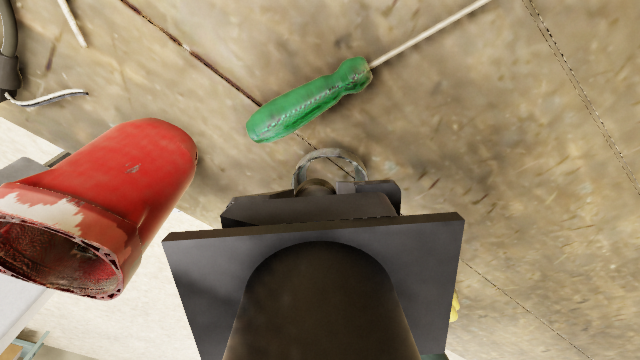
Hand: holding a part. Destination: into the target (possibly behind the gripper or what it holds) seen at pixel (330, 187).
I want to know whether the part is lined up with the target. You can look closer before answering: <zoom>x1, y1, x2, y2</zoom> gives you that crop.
<zoom>260, 60, 420, 220</zoom>
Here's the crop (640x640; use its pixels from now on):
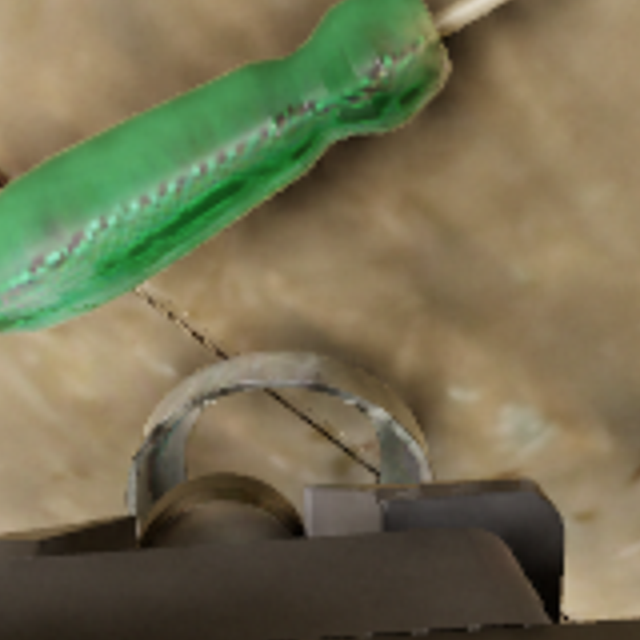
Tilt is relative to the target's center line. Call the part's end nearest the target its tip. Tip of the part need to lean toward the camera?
Yes
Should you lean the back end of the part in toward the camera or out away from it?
away
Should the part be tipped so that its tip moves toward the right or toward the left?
Its tip should move toward the right.
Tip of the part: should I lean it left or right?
Right.
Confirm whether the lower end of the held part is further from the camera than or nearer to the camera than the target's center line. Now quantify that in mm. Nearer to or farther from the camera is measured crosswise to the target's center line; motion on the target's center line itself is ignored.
4.2 mm nearer
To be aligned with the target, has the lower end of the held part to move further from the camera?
yes
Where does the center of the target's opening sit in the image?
(280, 511)
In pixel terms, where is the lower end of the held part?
(223, 551)
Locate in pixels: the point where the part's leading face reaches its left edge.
(138, 547)
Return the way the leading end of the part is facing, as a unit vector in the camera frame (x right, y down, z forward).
[-0.03, -0.35, 0.94]
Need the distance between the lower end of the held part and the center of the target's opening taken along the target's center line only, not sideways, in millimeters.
17.6
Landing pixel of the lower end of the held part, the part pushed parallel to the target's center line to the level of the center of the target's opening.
(229, 492)
